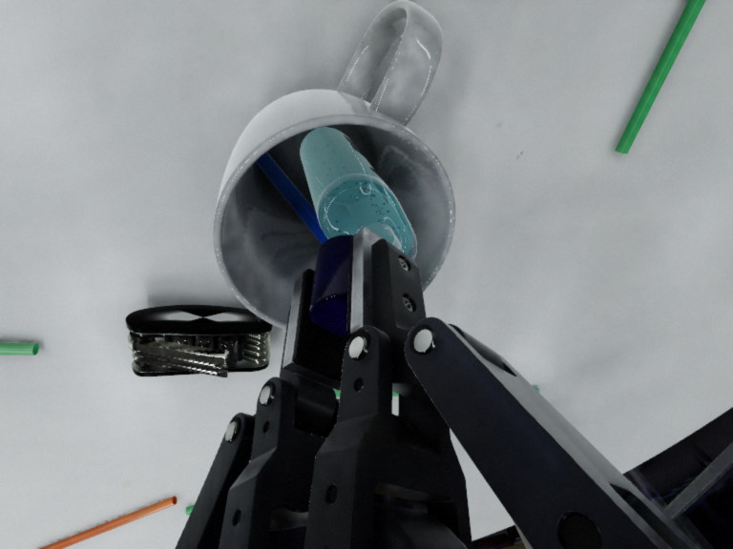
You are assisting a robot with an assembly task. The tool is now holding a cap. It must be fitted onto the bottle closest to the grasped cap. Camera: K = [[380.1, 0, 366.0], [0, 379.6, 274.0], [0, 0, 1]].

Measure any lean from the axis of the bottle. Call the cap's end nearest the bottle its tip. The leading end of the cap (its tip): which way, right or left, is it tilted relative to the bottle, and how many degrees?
Right, 16.0°
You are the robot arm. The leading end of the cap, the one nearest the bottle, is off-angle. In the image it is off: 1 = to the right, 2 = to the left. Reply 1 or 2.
1
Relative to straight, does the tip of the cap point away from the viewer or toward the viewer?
toward
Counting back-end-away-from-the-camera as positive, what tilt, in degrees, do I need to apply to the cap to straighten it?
-9.0 degrees
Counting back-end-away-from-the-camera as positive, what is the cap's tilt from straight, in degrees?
9.0 degrees
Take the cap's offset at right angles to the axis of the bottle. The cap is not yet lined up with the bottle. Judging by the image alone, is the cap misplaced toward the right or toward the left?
Toward the left
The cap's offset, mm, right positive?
-11 mm
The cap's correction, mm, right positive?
11 mm
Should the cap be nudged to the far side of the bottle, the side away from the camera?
Yes
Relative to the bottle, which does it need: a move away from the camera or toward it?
away
